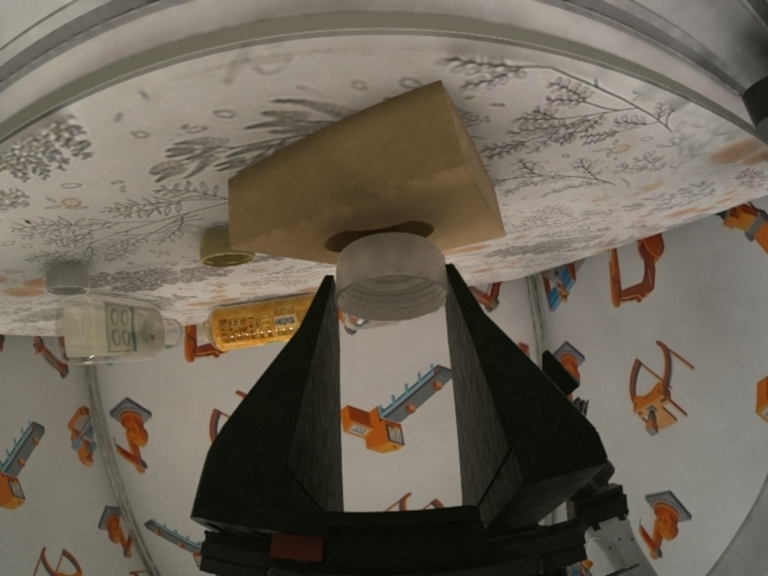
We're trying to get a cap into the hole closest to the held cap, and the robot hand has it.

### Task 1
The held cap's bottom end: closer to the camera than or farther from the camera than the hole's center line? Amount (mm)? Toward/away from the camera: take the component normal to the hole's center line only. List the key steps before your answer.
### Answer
Leading end at [390, 261], hole at [379, 238]
Gap along the axis ≈ 8.8 mm
Pushed straight in, it lands at [387, 238]
Its miss has a component of 0.7 px farther from the camera
Scale that way ≈ 0.66 px/mm
Offset = 0.7 / 0.66 = 1.1 mm
So: 1.1 mm farther
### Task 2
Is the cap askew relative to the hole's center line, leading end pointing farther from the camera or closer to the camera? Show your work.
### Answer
If it were straight, the cap would be seen about 80° from end-on
It's seen about 60° from end-on
Its back end leans 80 - 60 = 20° closer to the camera, so its leading end points farther from the camera
So: Farther
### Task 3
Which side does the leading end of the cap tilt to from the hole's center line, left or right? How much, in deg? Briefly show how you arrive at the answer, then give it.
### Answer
Leading end at [390, 261]
10 mm back along its center line: [391, 285]
If it were straight, that would be at [394, 287]
The difference has a component of 2.6 px left
At about 2.77 px/mm, that's 2.6 / 2.77 = 0.9 mm
Its back end leans asin(0.9 / 10) = 5° that way, so its leading end points right
So: 5 degrees right
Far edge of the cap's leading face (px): [392, 284]
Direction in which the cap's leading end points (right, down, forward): [-0.04, -0.90, 0.43]
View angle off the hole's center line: 76 degrees
